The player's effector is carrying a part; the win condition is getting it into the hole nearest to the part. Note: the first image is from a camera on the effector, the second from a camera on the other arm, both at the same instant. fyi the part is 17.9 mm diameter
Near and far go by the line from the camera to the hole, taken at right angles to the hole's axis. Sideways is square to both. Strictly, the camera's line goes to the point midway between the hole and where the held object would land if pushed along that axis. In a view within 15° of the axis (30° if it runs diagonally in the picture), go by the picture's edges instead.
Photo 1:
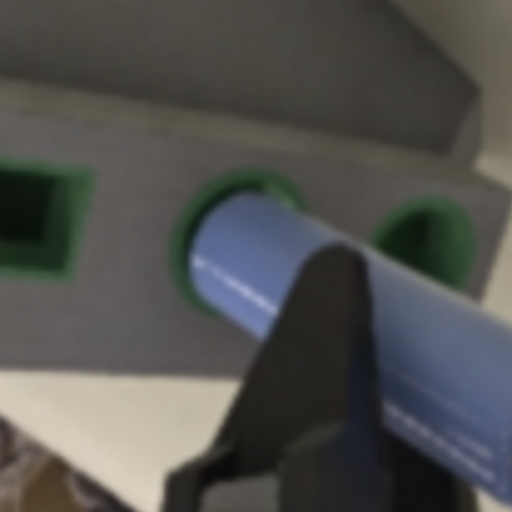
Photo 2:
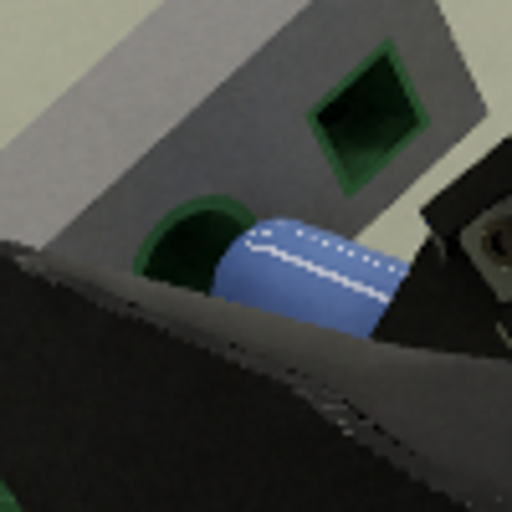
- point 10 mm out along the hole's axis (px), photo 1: (271, 268)
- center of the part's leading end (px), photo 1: (239, 249)

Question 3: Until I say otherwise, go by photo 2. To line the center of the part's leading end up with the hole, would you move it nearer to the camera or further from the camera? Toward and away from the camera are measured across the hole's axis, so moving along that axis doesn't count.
nearer

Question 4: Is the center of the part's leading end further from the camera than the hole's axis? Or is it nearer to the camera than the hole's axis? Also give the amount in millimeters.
3 mm further
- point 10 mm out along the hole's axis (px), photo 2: (254, 294)
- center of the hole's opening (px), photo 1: (242, 244)
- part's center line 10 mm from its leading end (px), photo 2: (317, 298)
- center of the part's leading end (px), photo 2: (260, 274)
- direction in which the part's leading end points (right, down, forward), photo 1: [-0.60, -0.34, 0.72]
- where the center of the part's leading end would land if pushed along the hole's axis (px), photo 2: (221, 264)
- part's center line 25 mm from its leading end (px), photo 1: (338, 309)
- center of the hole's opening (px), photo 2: (197, 277)

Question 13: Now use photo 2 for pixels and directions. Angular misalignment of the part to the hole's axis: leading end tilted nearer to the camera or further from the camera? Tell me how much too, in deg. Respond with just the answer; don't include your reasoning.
1° further
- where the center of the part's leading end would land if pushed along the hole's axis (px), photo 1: (220, 234)

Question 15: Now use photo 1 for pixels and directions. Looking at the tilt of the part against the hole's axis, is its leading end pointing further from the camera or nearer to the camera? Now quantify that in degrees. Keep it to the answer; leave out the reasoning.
3° nearer

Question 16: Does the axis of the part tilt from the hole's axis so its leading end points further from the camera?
no
